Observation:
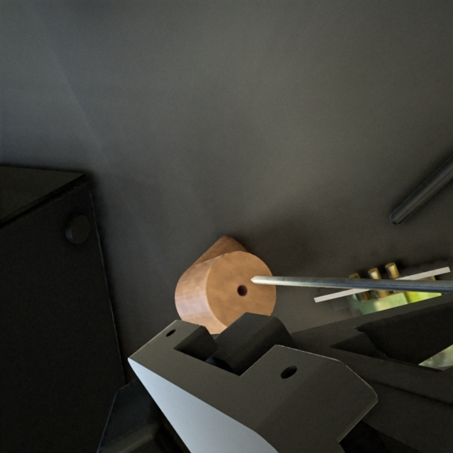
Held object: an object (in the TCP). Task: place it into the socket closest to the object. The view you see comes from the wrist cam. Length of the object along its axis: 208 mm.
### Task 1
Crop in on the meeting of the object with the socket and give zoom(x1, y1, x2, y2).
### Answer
zoom(200, 230, 300, 330)
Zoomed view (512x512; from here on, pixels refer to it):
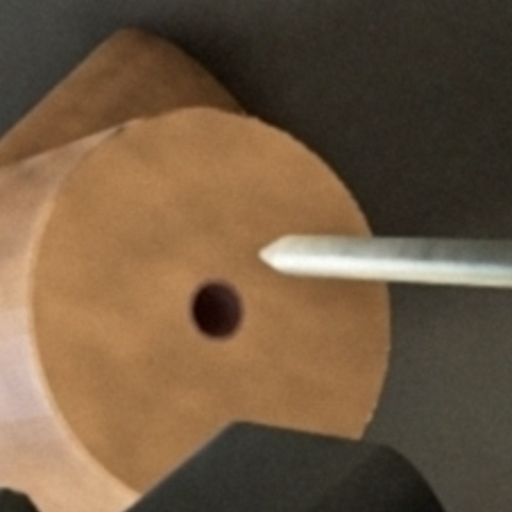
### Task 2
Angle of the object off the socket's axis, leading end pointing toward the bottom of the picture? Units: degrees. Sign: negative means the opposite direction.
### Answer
-8
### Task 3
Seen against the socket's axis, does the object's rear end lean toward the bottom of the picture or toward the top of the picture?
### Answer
down
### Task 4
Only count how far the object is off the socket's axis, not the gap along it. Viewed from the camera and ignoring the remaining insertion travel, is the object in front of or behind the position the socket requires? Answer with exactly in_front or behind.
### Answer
behind
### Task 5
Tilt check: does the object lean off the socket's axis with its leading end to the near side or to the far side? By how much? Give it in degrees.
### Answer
3 deg to the far side
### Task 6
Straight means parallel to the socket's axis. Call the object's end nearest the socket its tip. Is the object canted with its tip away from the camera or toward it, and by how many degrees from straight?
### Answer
Tip away from the camera, 3°
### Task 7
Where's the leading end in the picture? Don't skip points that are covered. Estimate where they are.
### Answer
x=263, y=254
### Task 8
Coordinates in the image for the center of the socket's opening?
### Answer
x=216, y=310
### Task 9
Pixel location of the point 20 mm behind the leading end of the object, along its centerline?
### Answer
x=359, y=258
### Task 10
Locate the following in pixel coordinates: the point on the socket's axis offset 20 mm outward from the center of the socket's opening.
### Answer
x=312, y=289
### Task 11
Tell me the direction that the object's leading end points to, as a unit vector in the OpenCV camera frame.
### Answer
[-0.43, 0.07, 0.90]
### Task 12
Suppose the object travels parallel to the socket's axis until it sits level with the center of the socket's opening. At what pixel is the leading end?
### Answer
x=237, y=260
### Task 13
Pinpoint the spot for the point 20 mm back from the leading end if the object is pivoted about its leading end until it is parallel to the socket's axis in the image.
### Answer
x=362, y=229
